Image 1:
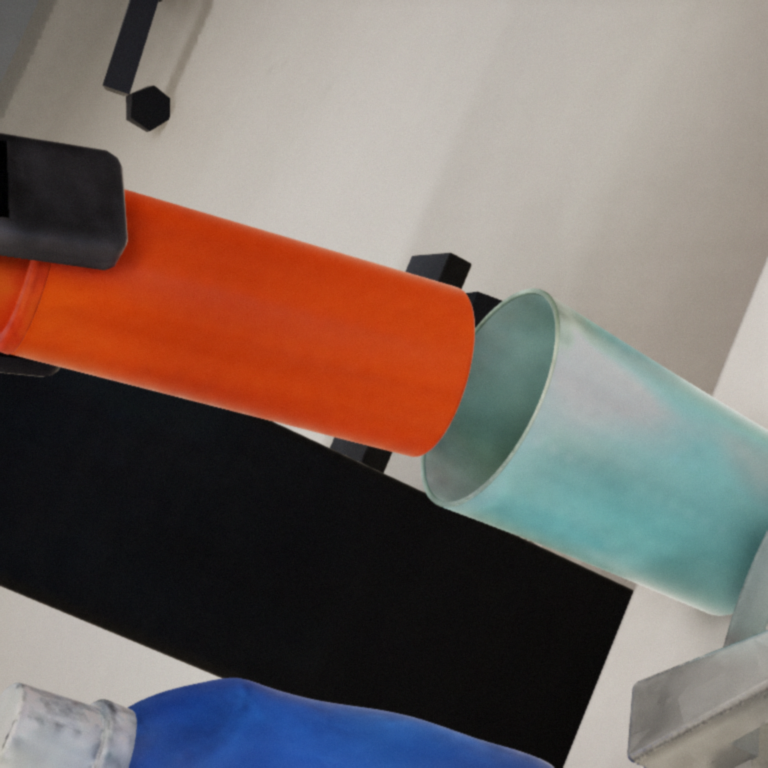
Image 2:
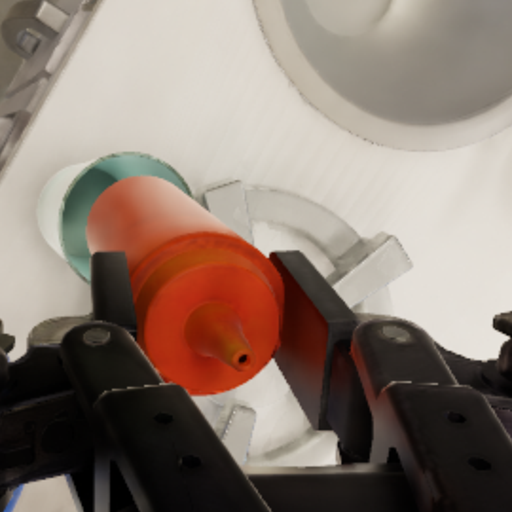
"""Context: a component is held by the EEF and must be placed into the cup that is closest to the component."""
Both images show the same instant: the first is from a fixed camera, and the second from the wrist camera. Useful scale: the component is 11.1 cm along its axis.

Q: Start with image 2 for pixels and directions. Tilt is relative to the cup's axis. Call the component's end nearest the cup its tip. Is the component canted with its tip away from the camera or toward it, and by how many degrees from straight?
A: Tip away from the camera, 5°

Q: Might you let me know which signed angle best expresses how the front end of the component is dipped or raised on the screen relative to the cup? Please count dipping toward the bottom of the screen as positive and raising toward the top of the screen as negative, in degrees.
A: -9°

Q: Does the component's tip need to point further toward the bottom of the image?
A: Yes

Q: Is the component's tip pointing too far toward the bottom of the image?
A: No
